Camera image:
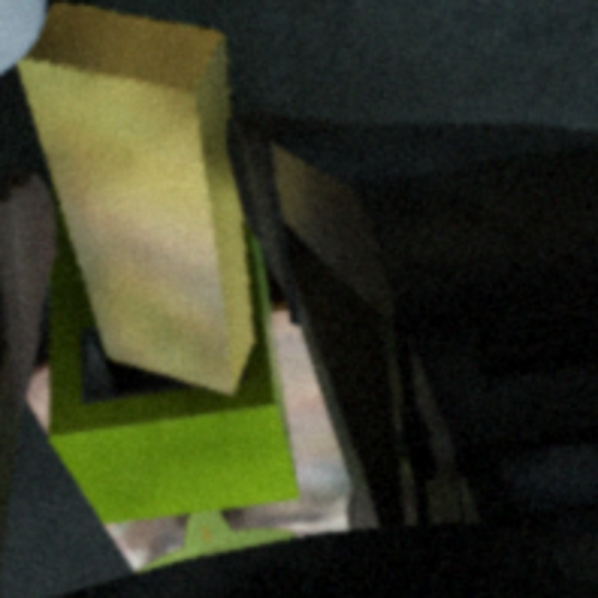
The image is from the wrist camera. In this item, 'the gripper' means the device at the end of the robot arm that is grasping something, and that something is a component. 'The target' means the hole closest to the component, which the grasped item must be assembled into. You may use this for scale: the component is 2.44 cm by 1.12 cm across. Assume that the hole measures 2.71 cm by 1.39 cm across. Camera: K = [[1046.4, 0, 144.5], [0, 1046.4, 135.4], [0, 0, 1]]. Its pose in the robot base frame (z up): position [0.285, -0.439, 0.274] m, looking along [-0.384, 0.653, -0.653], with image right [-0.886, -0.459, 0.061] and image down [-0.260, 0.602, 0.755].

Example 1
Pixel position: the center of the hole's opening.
[160, 353]
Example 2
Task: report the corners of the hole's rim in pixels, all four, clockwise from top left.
[88, 331], [229, 309], [237, 377], [90, 399]
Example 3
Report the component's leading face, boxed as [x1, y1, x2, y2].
[106, 307, 255, 398]
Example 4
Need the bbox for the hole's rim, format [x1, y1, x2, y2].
[88, 309, 237, 399]
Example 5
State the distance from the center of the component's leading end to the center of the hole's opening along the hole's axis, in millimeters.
3.4 mm
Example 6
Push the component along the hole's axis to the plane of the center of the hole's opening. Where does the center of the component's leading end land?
[183, 360]
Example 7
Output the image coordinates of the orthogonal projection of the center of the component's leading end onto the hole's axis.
[157, 344]
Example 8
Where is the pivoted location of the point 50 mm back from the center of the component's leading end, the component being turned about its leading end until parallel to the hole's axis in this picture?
[118, 185]
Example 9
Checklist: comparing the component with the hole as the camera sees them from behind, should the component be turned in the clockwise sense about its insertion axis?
No
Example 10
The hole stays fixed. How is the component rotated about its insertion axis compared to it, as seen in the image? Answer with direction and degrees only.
clockwise 25 degrees
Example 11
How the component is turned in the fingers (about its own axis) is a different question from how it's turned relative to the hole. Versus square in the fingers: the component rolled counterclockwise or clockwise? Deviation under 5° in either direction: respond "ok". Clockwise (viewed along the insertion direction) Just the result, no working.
Clockwise
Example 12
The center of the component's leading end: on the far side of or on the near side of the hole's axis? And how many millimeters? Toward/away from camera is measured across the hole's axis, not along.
Near side, 3.0 mm
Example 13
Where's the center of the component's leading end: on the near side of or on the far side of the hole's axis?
Near side
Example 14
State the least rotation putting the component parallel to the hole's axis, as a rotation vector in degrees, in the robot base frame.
[-1, -1, 4]
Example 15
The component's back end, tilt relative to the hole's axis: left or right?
Right
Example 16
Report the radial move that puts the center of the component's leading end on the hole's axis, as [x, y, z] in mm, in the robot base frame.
[3.2, 2.6, -2.0]
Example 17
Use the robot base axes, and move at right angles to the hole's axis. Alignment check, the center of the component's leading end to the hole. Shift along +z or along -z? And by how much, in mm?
-z, 2.0 mm
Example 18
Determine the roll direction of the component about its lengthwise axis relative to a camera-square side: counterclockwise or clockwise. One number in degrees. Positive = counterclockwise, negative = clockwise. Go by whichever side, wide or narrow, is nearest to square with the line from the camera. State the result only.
-31
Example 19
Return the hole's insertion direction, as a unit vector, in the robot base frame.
[-0.63, 0.78, 0.00]
